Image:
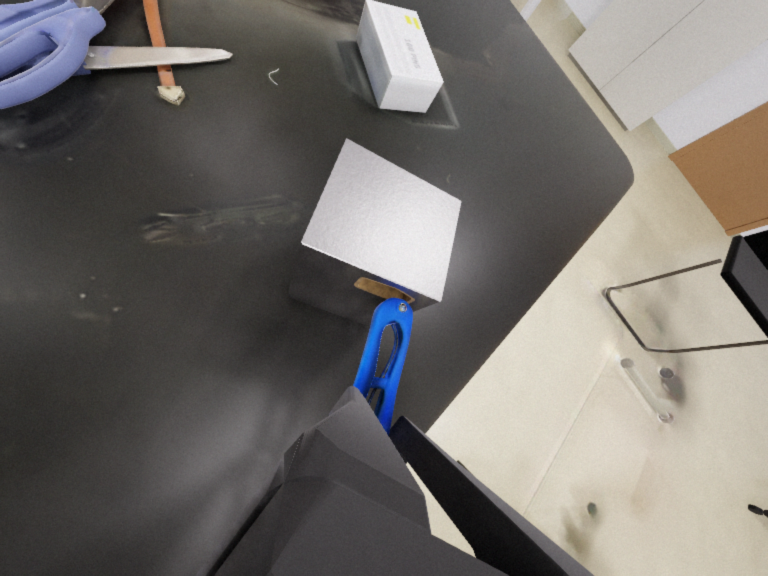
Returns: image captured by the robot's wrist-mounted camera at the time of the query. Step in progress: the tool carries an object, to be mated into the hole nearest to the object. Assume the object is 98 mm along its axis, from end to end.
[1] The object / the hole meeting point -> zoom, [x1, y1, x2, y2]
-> [330, 210, 530, 410]
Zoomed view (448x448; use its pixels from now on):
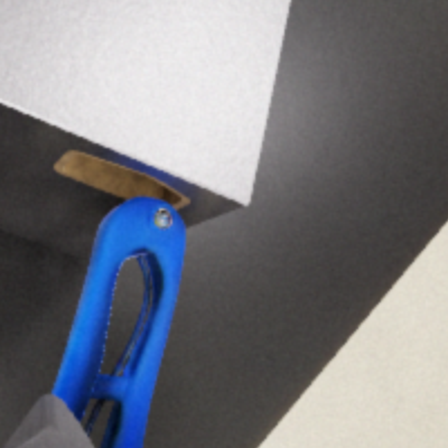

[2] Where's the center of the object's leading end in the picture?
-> (153, 201)

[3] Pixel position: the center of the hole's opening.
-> (123, 182)

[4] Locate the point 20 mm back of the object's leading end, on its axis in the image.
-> (128, 295)

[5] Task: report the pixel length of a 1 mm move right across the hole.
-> 4.9

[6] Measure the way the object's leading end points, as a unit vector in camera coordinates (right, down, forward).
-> [0.26, -0.91, 0.34]

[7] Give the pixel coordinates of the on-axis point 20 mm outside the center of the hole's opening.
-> (97, 276)

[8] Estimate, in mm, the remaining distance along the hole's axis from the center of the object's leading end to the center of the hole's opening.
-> 1.3 mm

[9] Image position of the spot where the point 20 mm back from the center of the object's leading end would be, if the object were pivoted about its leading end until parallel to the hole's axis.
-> (128, 295)

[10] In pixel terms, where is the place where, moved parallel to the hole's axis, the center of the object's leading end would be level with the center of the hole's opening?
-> (154, 195)

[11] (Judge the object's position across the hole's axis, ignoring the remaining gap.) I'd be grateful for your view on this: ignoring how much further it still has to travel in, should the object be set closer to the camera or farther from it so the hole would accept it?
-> closer

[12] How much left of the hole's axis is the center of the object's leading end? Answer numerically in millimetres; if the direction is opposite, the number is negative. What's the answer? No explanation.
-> -6.8

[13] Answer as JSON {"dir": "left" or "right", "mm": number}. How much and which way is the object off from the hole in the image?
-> {"dir": "right", "mm": 6.8}
